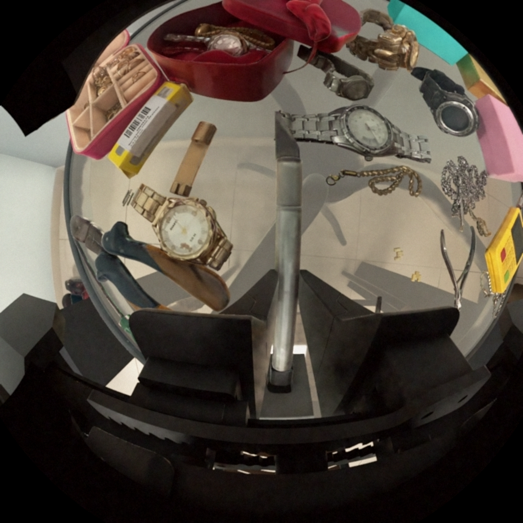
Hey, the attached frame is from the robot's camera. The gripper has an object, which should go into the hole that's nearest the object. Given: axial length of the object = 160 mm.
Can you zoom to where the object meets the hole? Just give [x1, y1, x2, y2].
[230, 320, 330, 420]
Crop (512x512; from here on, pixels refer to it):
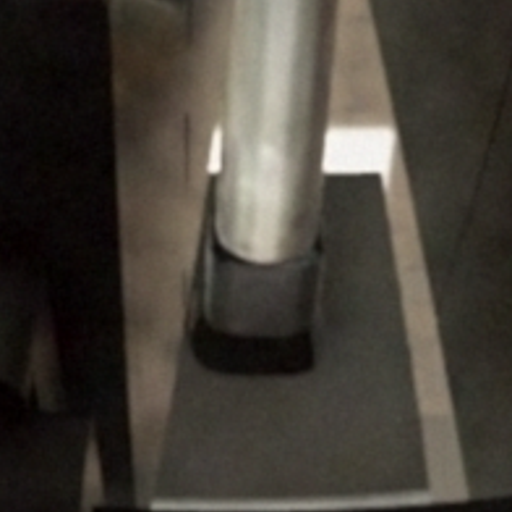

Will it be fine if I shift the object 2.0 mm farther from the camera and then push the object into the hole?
No. That move goes the wrong way. Tilt the object's rear end 3 degrees right and 10 degrees closer to the camera, pivoting on its leading end. Move the object 2.0 mm closer to the camera. Then push it straight in.

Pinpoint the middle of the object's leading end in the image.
[260, 304]

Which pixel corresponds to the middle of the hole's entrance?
[257, 323]

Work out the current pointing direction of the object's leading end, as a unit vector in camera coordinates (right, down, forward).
[0.00, 0.97, 0.25]

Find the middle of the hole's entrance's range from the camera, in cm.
15.0 cm

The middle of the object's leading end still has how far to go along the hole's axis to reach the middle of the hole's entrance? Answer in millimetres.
1.8 mm

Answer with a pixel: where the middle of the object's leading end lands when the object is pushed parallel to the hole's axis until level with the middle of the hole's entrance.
[259, 311]

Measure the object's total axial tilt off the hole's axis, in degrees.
11 degrees
